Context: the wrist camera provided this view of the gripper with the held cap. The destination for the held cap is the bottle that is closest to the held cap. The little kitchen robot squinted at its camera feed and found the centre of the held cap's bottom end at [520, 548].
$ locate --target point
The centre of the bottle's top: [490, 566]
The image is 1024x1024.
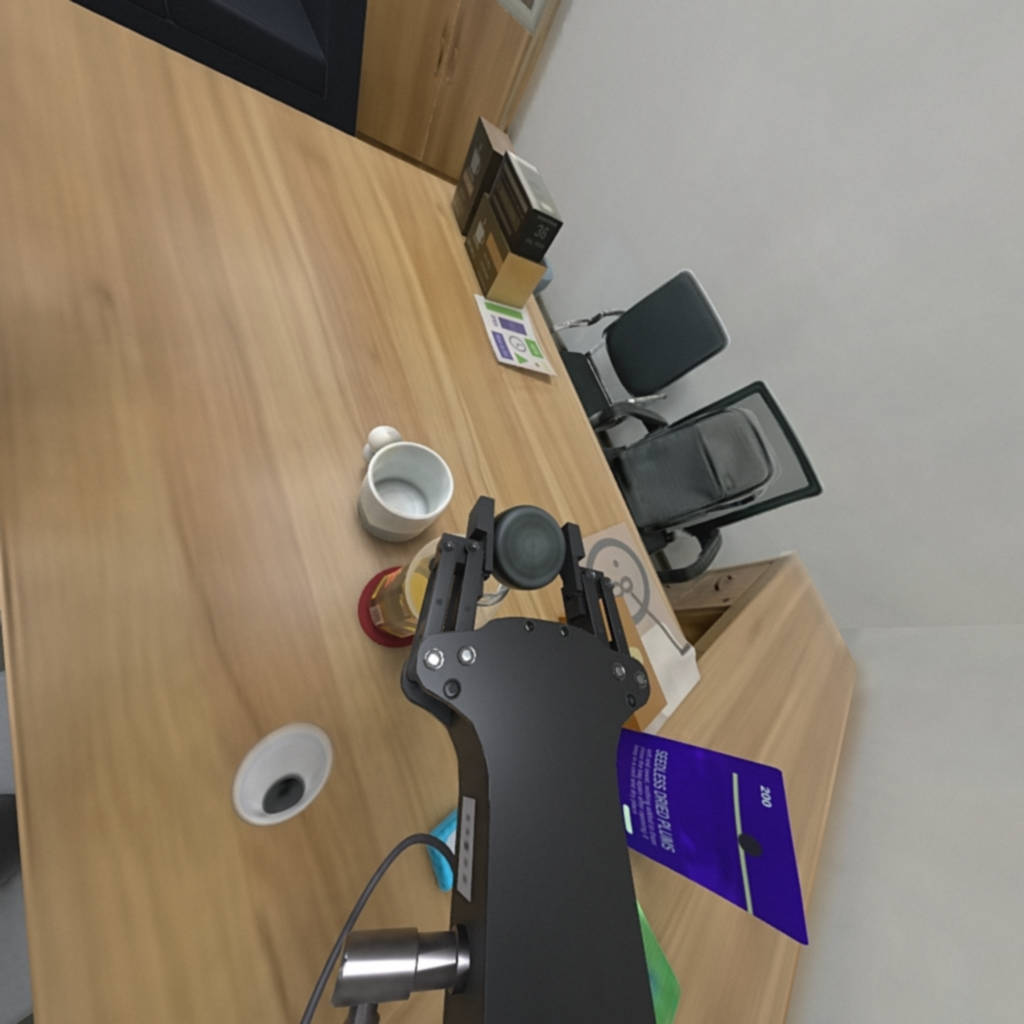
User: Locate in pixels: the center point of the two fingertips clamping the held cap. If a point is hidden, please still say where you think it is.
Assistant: [525, 522]

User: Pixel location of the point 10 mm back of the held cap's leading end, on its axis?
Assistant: [530, 546]

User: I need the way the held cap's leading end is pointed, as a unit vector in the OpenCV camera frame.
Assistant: [-0.44, 0.19, 0.88]

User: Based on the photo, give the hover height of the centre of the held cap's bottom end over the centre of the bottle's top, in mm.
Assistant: 37.2 mm

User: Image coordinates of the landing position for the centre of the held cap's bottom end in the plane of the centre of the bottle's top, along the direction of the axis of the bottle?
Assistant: [487, 562]

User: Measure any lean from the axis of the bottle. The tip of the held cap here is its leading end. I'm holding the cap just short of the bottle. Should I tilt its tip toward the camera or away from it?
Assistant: Toward the camera.

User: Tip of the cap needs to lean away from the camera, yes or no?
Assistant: No

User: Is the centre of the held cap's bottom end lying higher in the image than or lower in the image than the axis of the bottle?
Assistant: Higher

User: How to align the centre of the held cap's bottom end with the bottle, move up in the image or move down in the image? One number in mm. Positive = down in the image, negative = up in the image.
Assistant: 2.9

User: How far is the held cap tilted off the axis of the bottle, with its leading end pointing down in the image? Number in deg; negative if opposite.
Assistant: -6.3

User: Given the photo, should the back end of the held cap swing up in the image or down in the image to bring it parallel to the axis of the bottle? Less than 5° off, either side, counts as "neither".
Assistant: Up

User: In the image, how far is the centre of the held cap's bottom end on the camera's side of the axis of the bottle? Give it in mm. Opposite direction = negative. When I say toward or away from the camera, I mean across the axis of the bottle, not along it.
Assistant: 0.8

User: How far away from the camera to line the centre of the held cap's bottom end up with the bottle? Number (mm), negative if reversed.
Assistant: 0.8

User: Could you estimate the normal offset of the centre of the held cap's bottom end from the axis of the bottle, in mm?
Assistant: 3.0 mm
